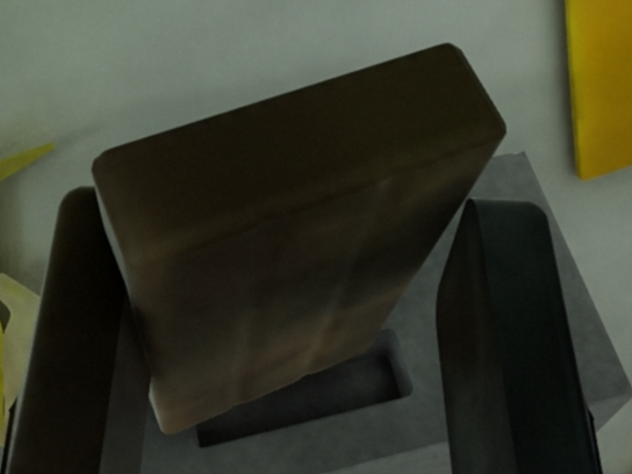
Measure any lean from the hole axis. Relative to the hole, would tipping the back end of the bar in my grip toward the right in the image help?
No
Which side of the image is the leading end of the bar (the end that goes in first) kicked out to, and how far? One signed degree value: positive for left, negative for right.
6°
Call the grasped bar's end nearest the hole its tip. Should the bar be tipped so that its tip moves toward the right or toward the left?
Its tip should move toward the right.
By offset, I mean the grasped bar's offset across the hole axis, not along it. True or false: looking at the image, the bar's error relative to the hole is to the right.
False
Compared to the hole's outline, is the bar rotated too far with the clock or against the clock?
against
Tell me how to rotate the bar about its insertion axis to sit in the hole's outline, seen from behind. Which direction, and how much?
Clockwise, 11 degrees
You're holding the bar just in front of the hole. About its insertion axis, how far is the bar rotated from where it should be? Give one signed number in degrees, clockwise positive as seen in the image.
-11°
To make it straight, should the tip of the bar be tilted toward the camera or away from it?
The tip should be tilted 6° toward the camera.
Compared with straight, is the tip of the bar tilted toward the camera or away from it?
The tip is tilted 6° away from the camera.
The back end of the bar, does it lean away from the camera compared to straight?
No
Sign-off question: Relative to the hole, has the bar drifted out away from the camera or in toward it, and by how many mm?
Out away from the camera, 2 mm
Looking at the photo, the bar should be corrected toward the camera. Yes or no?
Yes
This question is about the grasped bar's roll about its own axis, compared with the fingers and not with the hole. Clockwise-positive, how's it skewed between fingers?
-24°
